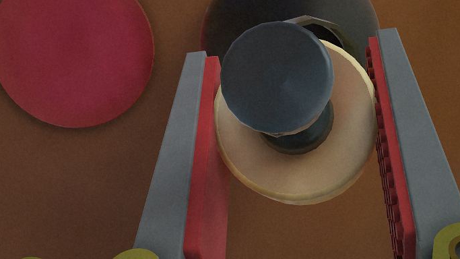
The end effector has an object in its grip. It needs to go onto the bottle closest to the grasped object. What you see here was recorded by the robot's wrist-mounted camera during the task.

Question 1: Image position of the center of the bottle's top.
(312, 70)

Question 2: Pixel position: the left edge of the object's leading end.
(229, 134)

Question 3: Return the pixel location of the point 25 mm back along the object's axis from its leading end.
(292, 112)

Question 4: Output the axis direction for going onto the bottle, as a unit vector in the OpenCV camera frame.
[-0.05, -0.21, 0.98]

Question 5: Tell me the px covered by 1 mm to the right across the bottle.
3.2

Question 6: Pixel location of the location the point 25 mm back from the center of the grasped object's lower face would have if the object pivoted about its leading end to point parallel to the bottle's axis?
(314, 159)

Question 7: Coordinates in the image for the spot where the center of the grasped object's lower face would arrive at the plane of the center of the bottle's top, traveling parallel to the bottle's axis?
(287, 103)

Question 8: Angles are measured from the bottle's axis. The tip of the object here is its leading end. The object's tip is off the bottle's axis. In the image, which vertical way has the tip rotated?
Down

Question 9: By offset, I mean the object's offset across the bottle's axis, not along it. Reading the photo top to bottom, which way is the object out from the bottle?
Toward the bottom

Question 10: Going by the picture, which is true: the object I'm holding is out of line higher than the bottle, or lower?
lower

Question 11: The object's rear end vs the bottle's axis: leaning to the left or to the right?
Left

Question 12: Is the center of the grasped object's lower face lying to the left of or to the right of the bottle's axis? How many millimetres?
Left, 7.4 mm

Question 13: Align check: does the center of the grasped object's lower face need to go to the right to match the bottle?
Yes
